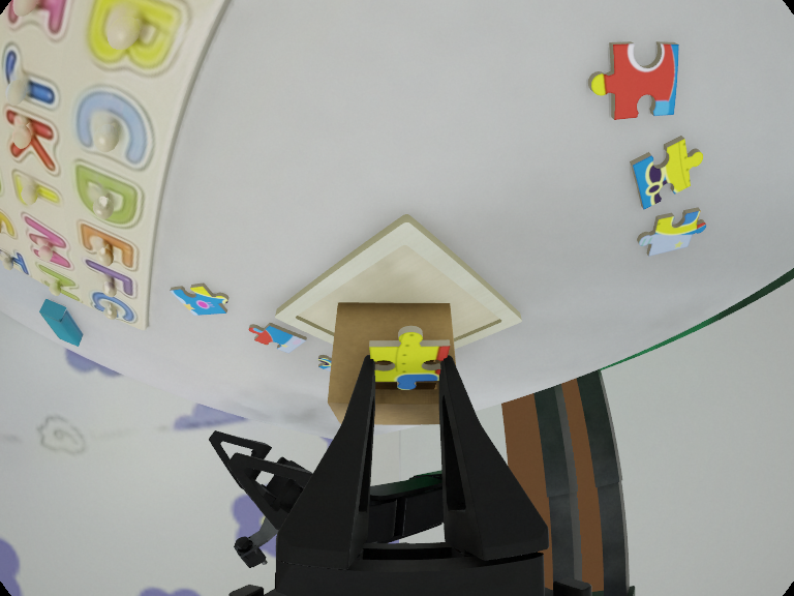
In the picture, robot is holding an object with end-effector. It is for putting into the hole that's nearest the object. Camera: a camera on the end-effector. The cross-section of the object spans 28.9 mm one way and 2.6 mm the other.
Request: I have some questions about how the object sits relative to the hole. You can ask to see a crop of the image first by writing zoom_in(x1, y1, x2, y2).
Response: zoom_in(360, 310, 490, 440)
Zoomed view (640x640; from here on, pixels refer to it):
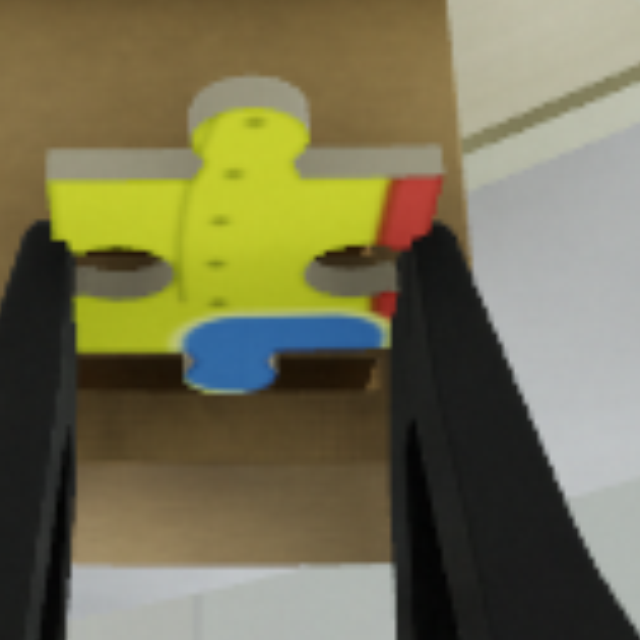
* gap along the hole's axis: 5.6 mm
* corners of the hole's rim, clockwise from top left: (70, 357), (377, 357), (378, 390), (69, 390)
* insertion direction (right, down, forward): [-0.01, 0.58, 0.82]
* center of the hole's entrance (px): (224, 375)
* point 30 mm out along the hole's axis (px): (236, 244)
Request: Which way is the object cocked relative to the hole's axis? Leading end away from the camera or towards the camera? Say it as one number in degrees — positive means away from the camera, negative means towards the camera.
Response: -4
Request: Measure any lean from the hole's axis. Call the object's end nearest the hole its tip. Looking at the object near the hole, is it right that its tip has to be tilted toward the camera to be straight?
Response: No
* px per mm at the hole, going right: 10.4
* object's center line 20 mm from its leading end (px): (236, 281)
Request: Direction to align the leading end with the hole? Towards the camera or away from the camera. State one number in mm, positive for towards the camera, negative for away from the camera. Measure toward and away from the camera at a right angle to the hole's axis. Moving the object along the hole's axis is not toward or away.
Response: -2.7
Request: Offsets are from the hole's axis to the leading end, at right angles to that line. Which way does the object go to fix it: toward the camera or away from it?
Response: Away from the camera, 2.7 mm.
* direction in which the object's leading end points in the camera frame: [-0.01, 0.64, 0.77]
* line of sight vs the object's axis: 24°
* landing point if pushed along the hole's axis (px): (225, 401)
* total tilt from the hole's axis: 4°
